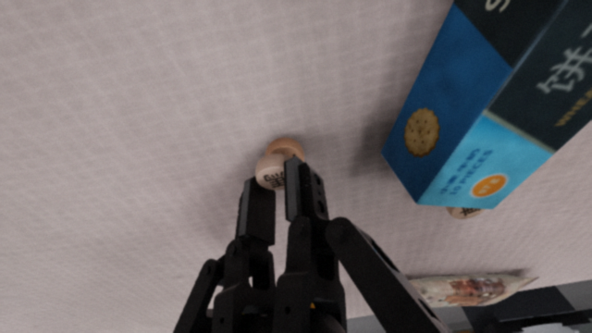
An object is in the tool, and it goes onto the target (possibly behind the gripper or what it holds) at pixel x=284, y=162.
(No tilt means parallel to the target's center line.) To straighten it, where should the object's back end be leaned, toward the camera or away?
It should be leaned toward the camera.

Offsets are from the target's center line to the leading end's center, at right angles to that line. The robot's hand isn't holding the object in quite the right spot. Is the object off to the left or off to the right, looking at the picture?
It's off to the left.
